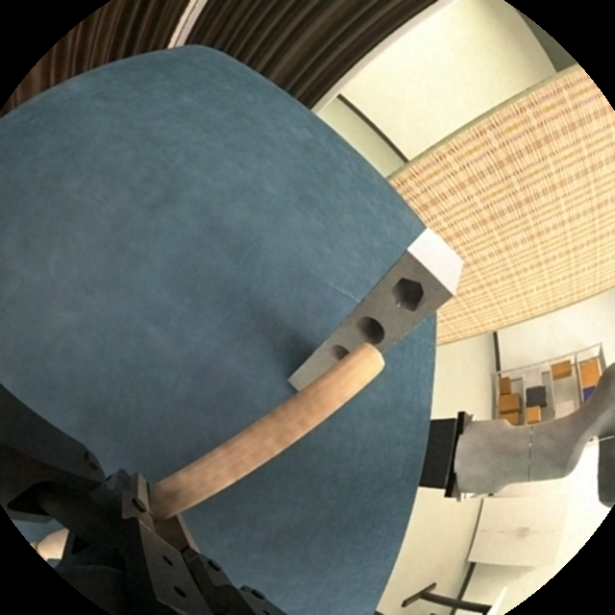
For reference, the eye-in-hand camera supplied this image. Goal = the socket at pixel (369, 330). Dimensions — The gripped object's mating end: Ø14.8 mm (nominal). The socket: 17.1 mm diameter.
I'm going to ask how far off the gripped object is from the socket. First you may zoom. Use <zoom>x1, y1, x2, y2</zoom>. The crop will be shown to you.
<zoom>260, 230, 500, 470</zoom>
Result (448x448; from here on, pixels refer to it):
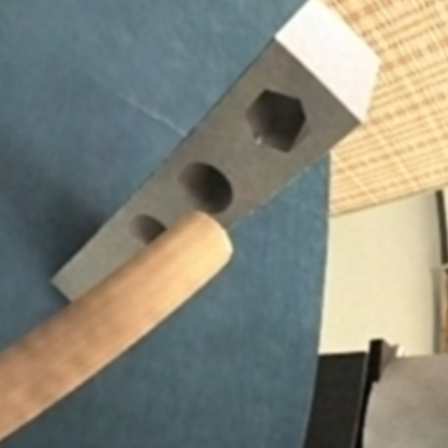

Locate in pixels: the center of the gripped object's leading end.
(212, 233)

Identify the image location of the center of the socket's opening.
(204, 188)

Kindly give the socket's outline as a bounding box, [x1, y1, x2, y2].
[177, 162, 232, 213]

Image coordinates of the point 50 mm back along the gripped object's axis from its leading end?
(35, 372)

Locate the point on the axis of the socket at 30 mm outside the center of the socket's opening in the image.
(149, 256)

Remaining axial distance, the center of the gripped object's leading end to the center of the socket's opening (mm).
21 mm

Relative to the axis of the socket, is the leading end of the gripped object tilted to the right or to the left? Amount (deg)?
Right, 12 deg

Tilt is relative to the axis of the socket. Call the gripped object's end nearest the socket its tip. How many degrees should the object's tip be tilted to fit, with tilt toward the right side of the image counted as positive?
-12°

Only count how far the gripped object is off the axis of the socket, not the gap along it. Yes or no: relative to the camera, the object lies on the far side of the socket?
No

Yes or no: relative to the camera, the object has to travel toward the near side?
No

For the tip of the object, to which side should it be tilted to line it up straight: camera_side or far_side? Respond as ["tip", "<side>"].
["tip", "far_side"]

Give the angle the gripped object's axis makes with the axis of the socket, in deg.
21 deg
